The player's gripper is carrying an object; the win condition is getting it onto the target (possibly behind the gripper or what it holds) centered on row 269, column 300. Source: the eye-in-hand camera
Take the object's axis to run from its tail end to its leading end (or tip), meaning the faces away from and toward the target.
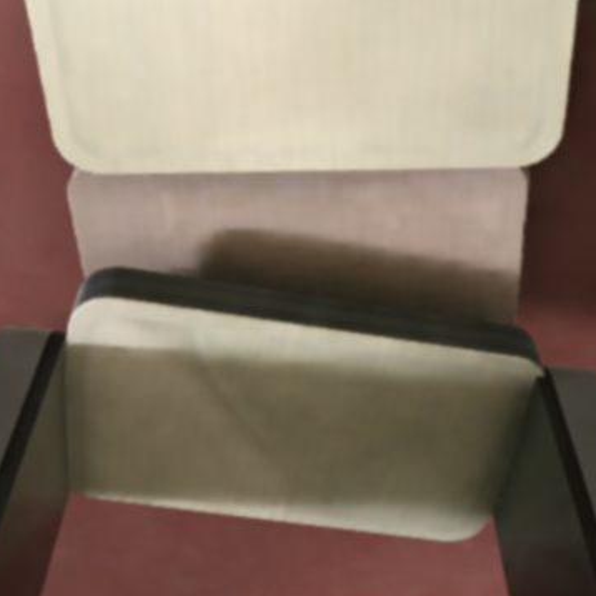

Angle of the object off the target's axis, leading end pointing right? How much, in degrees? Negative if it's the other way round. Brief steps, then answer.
Leading end at (295, 396)
10 mm back along its center line: (293, 473)
If it were straight, that would be at (291, 473)
The difference has a component of 2.6 px right
At about 10.17 px/mm, that's 2.6 / 10.17 = 0.3 mm
Its tail end leans asin(0.3 / 10) = 2° that way, so its leading end points left
So: -2
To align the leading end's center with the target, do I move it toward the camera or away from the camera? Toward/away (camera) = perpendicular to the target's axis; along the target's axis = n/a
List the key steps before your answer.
Leading end at (295, 396), target at (300, 269)
Gap along the axis ≈ 7.2 mm
Pushed straight on, it lands at (298, 348)
Its miss has a component of 78.3 px away from the camera
Scale that way ≈ 6.85 px/mm
Offset = 78.3 / 6.85 = 11.4 mm
So: toward
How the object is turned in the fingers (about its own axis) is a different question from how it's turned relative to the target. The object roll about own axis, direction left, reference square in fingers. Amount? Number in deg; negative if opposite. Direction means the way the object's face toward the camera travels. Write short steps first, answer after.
Across its leading end, its midline runs from (72, 365) to (507, 425)
Square in the fingers, that would run from (71, 381) to (512, 410)
So it's rolled about 6° right
So: -6
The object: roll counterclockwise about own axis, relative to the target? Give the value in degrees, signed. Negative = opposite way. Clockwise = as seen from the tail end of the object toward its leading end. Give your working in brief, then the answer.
Across its leading end, its midline runs from (72, 365) to (507, 425)
Matched to the target, that would run from (75, 403) to (516, 388)
So it's rolled about 14° clockwise
So: -14
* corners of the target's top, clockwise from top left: (57, 161), (533, 151), (514, 364), (101, 371)
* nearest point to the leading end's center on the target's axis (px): (298, 315)
